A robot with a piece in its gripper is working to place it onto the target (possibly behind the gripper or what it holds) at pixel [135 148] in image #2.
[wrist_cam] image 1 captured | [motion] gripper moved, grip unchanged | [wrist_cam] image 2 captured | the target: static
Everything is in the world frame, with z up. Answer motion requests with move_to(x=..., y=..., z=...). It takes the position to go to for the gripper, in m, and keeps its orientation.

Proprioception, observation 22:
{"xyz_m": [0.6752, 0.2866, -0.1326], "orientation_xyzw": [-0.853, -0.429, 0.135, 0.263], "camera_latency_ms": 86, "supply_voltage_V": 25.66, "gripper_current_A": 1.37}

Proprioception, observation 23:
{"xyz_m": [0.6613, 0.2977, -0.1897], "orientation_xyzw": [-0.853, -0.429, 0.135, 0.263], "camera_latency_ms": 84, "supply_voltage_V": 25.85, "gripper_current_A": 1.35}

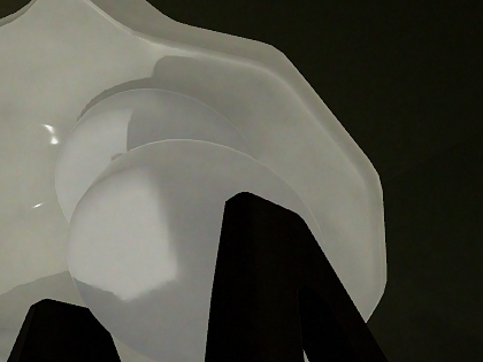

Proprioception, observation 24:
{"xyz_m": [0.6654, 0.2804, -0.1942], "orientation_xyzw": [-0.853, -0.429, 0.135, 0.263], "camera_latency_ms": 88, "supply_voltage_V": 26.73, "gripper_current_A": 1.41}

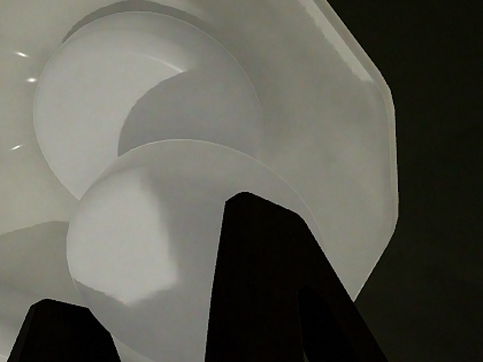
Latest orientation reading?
[-0.853, -0.429, 0.135, 0.263]
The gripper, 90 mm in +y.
move_to(x=0.6654, y=0.3704, z=-0.1942)
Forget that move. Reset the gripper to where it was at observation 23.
move_to(x=0.6613, y=0.2977, z=-0.1897)
